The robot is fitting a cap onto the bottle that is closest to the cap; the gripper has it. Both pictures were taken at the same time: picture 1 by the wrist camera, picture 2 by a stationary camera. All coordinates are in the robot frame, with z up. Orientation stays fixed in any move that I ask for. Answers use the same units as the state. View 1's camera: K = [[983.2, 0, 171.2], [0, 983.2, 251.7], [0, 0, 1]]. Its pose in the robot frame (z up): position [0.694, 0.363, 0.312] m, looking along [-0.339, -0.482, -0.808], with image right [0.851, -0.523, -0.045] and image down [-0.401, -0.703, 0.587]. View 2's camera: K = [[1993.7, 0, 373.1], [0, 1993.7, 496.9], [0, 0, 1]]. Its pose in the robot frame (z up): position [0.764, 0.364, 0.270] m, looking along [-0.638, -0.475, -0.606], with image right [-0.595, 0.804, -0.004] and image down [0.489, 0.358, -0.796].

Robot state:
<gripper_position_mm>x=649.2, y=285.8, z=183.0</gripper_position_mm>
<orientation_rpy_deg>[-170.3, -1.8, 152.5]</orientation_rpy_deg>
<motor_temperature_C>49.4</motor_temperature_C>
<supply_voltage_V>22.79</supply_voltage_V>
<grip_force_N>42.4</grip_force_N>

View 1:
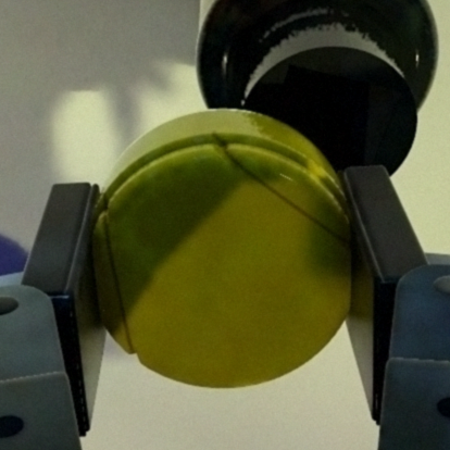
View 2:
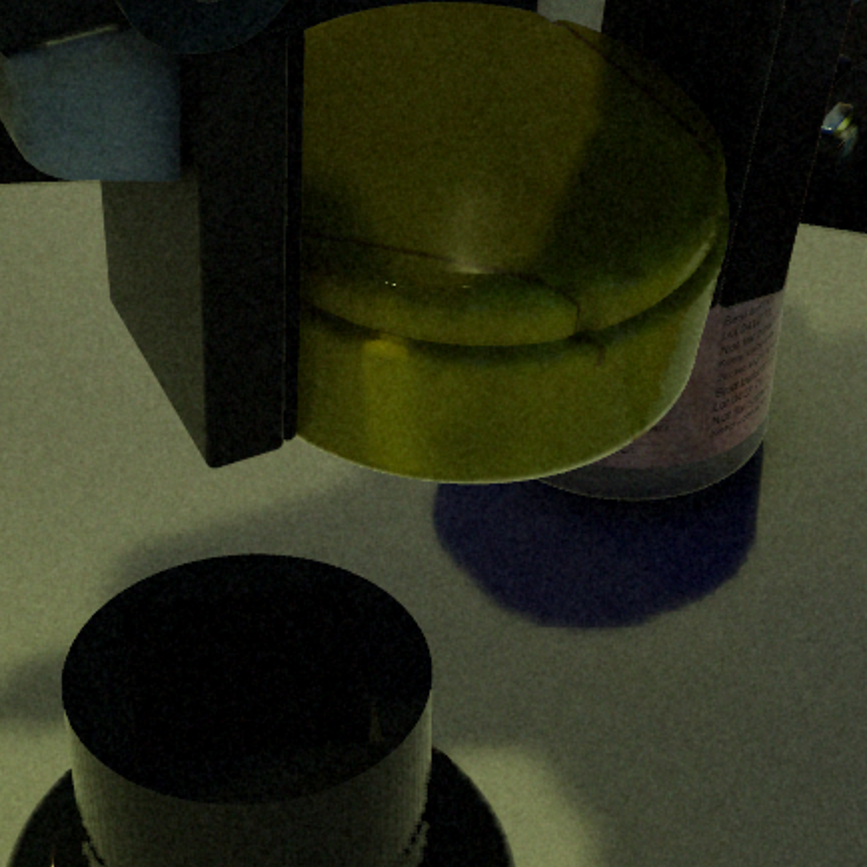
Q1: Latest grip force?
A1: 42.4 N
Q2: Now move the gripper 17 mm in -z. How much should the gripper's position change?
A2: x=0.0, y=0.0, z=-17.0
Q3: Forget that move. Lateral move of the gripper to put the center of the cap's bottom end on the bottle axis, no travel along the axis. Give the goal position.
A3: x=666.0, y=276.1, z=183.0
